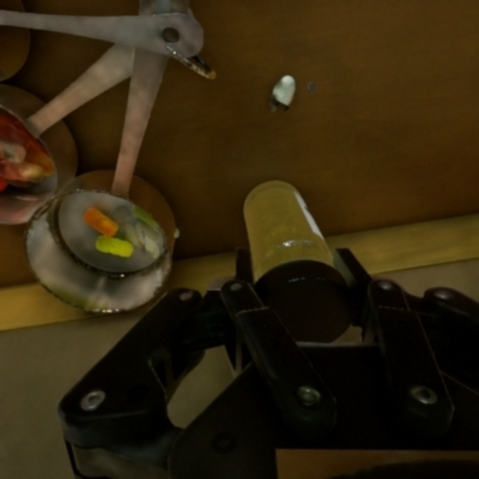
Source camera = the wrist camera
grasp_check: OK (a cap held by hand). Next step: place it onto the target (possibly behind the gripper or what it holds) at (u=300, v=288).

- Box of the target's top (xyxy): [261, 256, 339, 315]

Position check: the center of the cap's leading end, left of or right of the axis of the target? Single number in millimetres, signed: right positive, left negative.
-3

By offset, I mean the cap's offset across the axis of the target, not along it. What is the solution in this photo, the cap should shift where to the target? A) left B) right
B
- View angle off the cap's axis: 45°
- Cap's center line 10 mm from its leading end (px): [302, 315]
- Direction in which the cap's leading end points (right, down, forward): [-0.04, -0.55, 0.83]

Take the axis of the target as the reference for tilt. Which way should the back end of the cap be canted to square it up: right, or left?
It should be canted right.

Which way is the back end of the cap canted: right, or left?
It's canted left.

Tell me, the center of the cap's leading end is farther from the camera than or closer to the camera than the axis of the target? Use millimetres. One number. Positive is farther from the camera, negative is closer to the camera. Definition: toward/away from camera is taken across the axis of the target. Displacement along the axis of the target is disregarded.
-7
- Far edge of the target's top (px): [308, 313]
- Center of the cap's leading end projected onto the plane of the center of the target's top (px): [291, 279]
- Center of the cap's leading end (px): [298, 298]
